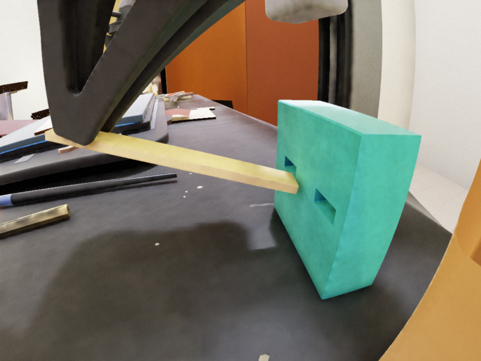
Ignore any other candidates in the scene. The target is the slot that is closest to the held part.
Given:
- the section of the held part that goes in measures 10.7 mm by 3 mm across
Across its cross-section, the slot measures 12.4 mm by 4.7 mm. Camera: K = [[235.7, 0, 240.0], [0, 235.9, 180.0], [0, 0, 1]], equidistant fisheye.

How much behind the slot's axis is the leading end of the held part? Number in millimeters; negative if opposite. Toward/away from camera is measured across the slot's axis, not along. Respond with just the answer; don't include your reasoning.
-6.1
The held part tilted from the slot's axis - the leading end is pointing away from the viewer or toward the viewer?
Away
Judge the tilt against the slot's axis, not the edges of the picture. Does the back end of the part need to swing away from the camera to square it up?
Yes
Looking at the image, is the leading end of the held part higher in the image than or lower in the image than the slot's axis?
Lower
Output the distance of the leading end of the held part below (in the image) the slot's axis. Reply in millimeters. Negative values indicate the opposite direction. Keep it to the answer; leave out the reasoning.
6.0
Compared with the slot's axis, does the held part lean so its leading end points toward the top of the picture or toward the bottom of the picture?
Down
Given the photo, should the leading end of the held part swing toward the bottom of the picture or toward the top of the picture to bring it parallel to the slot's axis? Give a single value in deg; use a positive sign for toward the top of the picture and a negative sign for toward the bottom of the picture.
16.8
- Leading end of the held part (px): (294, 183)
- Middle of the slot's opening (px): (290, 166)
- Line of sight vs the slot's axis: 70.4°
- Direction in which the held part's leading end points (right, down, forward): [0.96, 0.21, 0.19]
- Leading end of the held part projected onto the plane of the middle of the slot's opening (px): (297, 183)
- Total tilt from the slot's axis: 17.3°
